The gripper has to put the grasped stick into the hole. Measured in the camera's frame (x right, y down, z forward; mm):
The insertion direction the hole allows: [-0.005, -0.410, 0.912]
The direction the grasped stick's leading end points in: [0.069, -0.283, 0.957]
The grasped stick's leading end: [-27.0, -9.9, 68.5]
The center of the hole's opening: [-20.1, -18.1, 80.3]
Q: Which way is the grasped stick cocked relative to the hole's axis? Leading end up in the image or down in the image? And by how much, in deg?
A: down, 8°
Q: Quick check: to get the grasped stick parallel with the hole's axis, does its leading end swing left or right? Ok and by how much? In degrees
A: left, 4°
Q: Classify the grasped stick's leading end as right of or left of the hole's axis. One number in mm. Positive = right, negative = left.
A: -7.0
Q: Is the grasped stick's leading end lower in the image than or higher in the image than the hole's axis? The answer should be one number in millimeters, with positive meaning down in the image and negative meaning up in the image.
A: 2.6
